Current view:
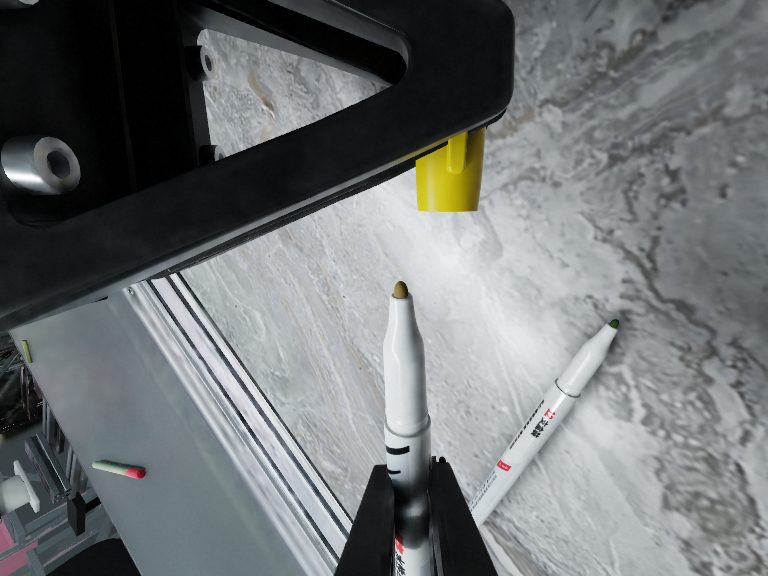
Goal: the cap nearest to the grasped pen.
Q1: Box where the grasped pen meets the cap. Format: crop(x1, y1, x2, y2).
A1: crop(270, 170, 540, 440)
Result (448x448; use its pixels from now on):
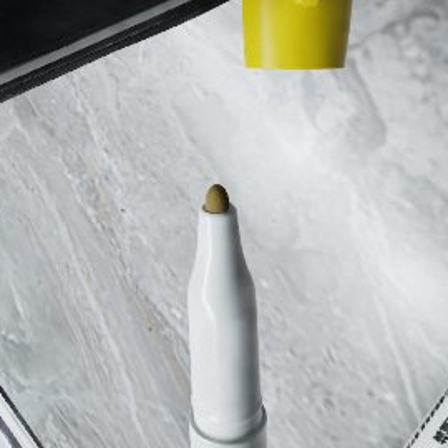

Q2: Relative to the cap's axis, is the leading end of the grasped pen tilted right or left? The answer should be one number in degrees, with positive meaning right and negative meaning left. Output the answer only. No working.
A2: -2

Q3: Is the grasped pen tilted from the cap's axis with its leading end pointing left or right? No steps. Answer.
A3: left

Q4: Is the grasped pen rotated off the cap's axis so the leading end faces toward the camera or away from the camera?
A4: toward

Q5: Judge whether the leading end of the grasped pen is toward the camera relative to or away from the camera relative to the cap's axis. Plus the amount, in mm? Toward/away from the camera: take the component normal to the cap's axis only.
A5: Can't tell exactly from this view: somewhere between 15 mm toward and 2 mm toward. I'd look again from closer, or from another side.
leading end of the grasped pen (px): [216, 184]
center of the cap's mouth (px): [294, 67]
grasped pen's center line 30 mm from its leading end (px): [226, 400]
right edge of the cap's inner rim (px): [338, 67]
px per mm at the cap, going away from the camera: 0.6
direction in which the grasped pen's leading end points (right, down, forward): [-0.06, -0.90, -0.43]
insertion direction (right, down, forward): [0.00, -0.97, -0.23]

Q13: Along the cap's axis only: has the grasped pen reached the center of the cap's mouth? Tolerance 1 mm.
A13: no
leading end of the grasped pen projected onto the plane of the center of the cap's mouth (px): [217, 69]
